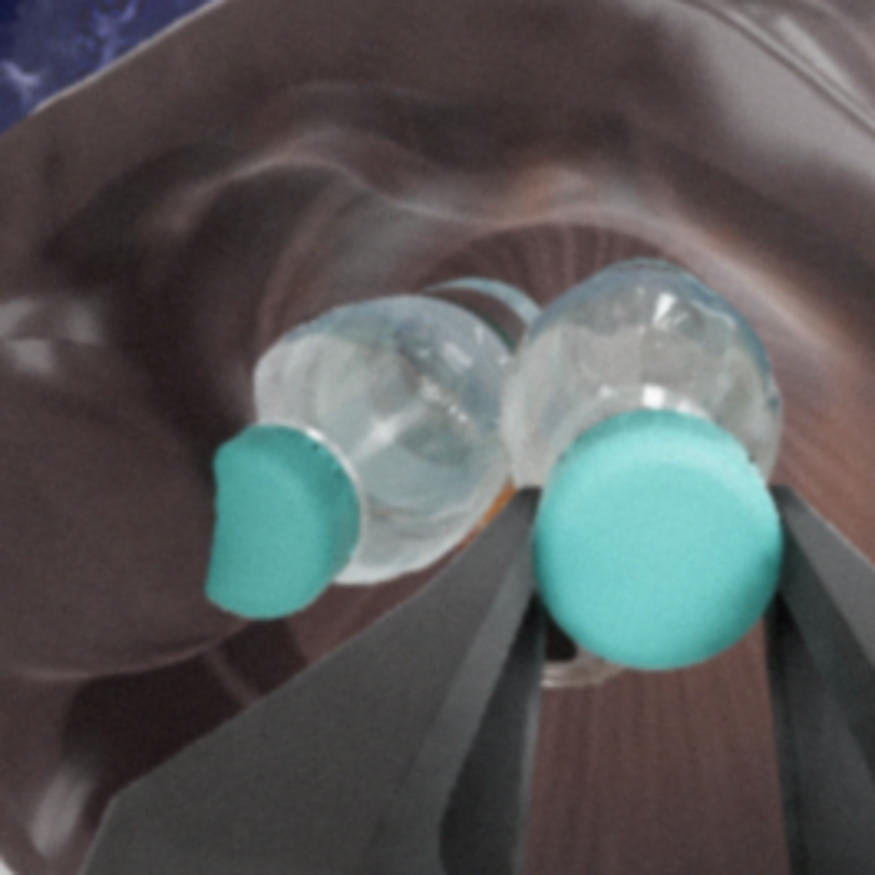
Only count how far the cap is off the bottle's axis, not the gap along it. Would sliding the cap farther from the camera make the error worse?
No
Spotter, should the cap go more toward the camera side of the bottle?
No
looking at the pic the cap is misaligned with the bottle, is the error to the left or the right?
to the right
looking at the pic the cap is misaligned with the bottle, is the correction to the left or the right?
to the left
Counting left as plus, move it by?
2 mm
